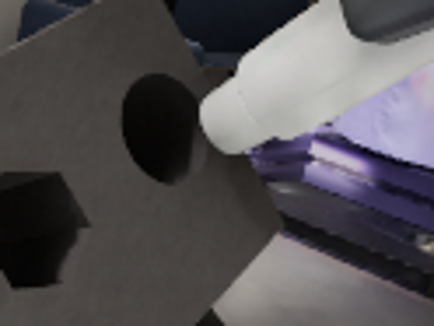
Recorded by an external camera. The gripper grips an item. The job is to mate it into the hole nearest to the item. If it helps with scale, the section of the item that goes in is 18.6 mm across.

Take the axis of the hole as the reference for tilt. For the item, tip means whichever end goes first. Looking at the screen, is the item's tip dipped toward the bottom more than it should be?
Yes
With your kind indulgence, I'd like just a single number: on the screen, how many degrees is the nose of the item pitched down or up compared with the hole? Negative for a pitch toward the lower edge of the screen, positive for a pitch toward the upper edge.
-10°
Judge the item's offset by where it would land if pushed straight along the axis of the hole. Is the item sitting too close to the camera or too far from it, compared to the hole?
Too far
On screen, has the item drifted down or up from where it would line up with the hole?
Down
